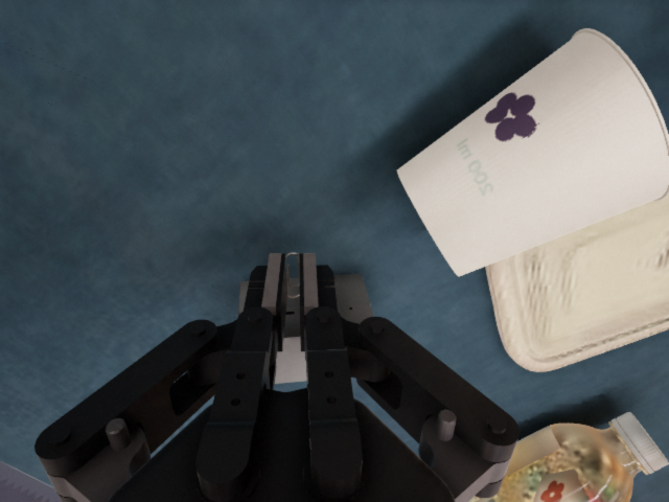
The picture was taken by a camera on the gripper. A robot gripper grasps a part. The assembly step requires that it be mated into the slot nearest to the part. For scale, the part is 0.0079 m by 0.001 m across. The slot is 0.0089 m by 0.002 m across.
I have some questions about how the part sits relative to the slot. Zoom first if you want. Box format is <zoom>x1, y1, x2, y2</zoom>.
<zoom>240, 230, 350, 340</zoom>
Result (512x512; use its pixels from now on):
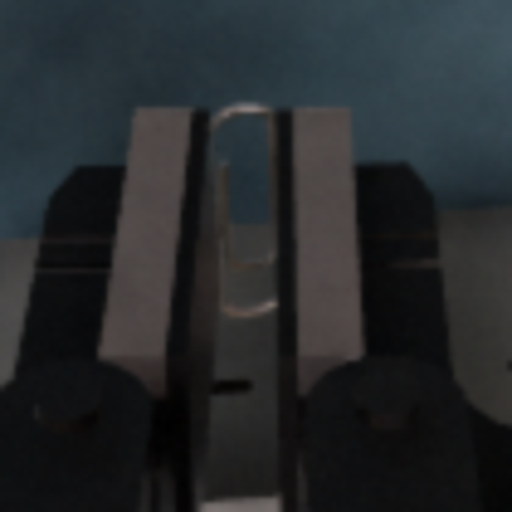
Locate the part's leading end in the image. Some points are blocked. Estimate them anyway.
(255, 313)
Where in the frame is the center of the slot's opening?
(208, 388)
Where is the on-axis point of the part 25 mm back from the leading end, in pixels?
(246, 133)
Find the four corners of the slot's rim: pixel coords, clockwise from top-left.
(162, 385), (252, 378), (253, 391), (163, 398)
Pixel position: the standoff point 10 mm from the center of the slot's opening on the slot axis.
(203, 310)
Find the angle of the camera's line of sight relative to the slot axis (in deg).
49°
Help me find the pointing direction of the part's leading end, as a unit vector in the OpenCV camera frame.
[-0.03, 0.71, 0.71]
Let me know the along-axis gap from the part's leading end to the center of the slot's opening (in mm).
9.7 mm
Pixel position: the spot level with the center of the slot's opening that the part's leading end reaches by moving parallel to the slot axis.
(258, 388)
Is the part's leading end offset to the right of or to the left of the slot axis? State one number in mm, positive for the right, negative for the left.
5.0
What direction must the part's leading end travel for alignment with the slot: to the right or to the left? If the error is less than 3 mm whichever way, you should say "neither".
left
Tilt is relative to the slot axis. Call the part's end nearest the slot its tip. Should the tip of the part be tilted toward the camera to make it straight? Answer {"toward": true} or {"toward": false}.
{"toward": true}
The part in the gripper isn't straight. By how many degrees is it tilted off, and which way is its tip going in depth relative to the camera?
11°, tip away from the camera
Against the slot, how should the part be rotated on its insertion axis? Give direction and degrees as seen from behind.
Clockwise 11°
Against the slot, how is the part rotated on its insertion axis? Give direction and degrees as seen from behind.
Anticlockwise 11°
